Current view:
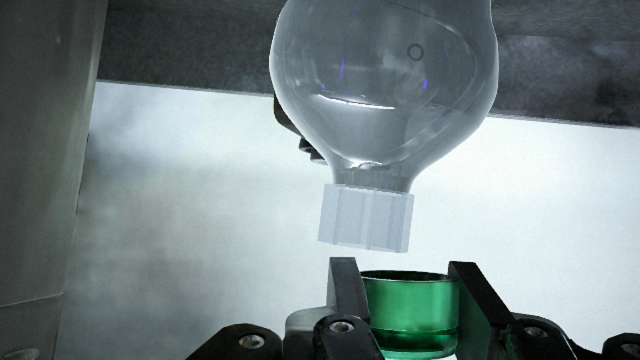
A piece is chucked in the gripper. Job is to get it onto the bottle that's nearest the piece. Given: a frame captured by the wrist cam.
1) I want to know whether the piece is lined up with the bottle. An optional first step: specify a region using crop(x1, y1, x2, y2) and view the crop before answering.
crop(250, 70, 540, 360)
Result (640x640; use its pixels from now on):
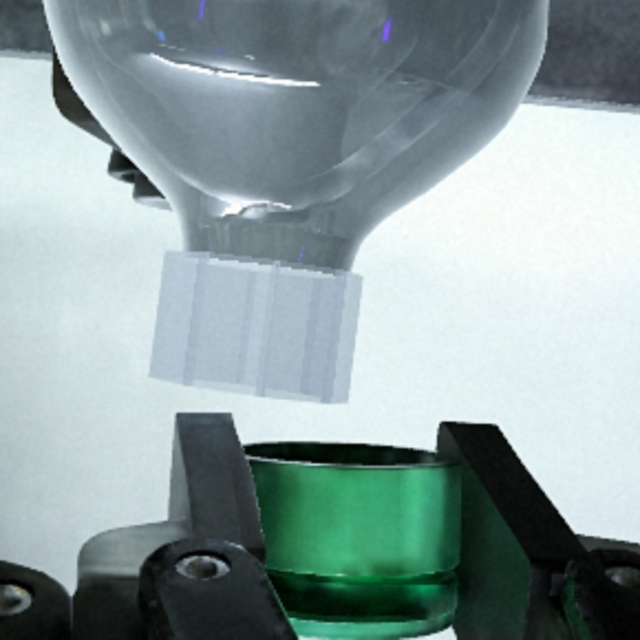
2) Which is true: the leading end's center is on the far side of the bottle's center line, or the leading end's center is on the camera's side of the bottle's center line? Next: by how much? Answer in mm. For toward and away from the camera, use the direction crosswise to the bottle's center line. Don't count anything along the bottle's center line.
Can't tell exactly from this view: probably between 15.0 mm to the camera's side and 4.0 mm to the far side. I'd look again from closer, or from another side.
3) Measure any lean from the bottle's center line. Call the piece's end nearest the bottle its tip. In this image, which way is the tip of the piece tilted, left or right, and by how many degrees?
Left, 6 degrees
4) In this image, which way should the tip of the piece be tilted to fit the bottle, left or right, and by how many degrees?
Right, 6 degrees
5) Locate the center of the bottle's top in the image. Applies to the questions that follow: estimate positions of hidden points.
(248, 390)
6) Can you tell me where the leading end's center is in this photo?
(339, 452)
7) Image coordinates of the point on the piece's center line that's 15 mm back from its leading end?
(337, 573)
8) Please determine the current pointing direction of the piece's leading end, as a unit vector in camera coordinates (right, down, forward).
[0.03, -1.00, 0.06]
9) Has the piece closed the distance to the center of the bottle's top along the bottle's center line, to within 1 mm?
No
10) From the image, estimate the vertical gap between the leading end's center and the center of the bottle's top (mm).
6.2 mm
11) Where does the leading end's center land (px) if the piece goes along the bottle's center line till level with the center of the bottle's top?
(345, 403)
